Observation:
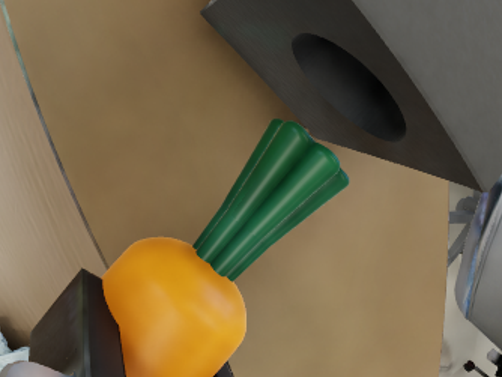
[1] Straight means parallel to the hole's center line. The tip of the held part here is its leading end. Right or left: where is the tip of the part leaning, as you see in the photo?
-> left
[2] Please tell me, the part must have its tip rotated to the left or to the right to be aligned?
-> To the right.
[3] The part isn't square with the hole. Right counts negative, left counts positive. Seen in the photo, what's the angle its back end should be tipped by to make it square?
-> 1.8°
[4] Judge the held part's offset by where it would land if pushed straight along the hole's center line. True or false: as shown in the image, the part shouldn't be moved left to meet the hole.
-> False
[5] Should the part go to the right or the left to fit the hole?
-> It should go to the left.
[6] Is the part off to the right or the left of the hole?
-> It's off to the right.
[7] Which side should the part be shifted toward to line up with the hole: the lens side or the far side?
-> the lens side
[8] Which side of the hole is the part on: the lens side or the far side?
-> the far side
